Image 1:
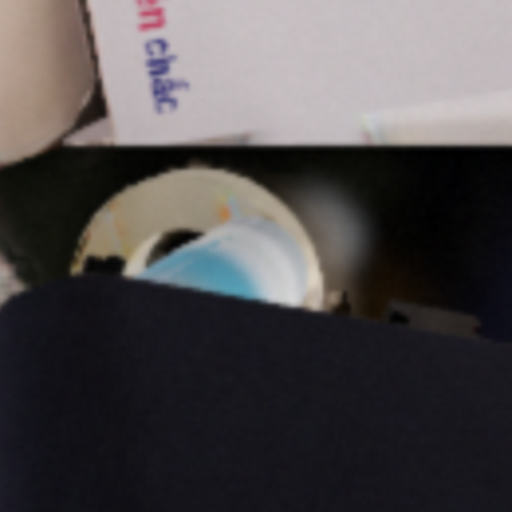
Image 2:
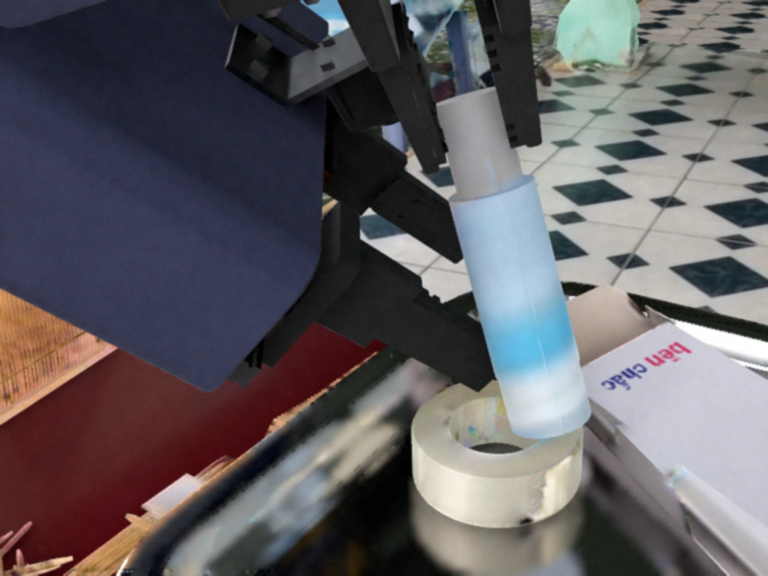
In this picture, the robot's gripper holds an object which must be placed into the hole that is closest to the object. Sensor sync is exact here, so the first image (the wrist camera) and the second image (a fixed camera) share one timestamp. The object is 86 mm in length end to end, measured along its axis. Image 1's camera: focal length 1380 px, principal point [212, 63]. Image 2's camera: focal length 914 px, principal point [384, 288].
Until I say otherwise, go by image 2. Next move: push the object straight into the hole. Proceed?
Not yet. Tilt the object's rear end 15° right and 9° towards the camera, pivoting on its leading end. Move the object 14.3 mm left and 10.0 mm away from the camera. Then push it straight in.
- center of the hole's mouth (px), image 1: [187, 299]
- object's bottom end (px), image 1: [255, 270]
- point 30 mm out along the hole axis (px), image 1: [144, 331]
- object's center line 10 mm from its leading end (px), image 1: [231, 287]
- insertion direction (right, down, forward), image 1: [0.23, -0.02, 0.97]
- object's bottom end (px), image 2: [550, 419]
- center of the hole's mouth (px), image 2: [496, 424]
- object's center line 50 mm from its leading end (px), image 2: [503, 238]
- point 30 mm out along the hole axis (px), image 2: [498, 329]
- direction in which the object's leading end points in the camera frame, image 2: [0.28, 0.93, 0.25]
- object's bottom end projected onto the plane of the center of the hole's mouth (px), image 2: [549, 449]
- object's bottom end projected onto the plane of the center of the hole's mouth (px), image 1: [265, 261]
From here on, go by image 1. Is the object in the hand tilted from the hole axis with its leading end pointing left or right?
right
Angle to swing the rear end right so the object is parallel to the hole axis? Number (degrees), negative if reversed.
15
